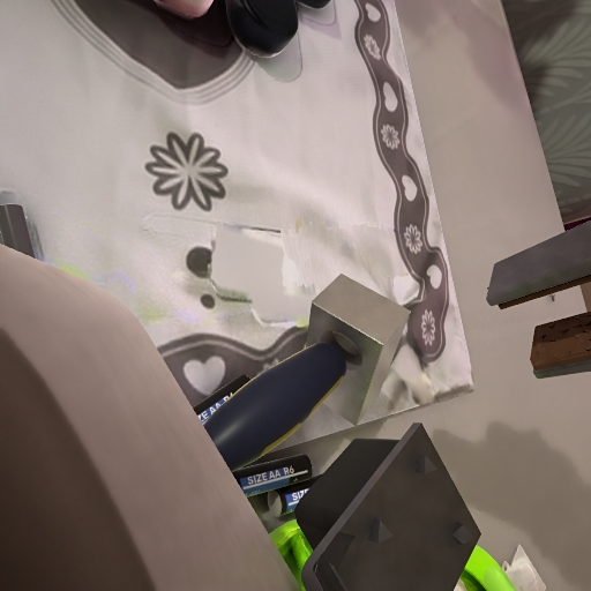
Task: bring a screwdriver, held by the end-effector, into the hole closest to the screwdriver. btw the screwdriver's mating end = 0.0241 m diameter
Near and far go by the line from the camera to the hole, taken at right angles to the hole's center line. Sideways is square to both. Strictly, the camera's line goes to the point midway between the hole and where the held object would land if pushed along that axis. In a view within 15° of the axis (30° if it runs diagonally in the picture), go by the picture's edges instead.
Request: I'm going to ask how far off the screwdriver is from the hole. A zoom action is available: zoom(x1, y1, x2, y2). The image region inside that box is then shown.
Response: zoom(210, 300, 420, 510)
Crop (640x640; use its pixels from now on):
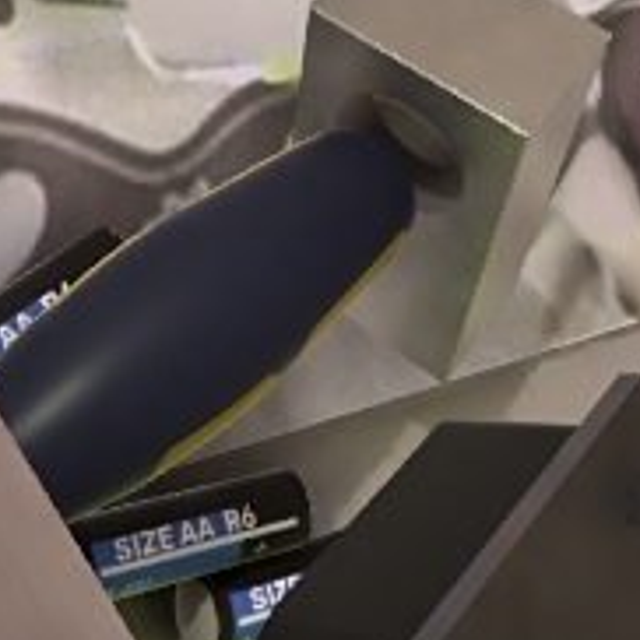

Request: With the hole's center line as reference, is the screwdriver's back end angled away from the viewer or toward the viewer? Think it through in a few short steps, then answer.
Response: If it were straight, the screwdriver would be seen about 57° from end-on
It's seen about 56° from end-on
Its back end leans 57 - 56 = 1° toward the viewer, so its leading end points away from the viewer
Answer: Toward

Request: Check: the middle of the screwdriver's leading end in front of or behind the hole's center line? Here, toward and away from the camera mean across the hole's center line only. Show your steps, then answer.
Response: Leading end at (374, 176), hole at (398, 154)
Gap along the axis ≈ 3.3 mm
Pushed straight in, it lands at (385, 163)
Its miss has a component of 15.3 px away from the viewer
Scale that way ≈ 3.39 px/mm
Offset = 15.3 / 3.39 = 4.5 mm
Answer: Behind

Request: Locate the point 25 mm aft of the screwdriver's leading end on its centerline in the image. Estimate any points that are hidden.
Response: (268, 259)

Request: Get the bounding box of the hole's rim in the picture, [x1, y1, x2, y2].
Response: [335, 92, 464, 213]

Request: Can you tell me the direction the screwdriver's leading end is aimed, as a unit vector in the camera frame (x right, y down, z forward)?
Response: [0.70, -0.43, 0.57]

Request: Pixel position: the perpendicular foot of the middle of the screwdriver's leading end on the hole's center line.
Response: (387, 166)

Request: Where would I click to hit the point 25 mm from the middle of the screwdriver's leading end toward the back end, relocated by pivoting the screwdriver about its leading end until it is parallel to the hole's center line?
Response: (284, 279)
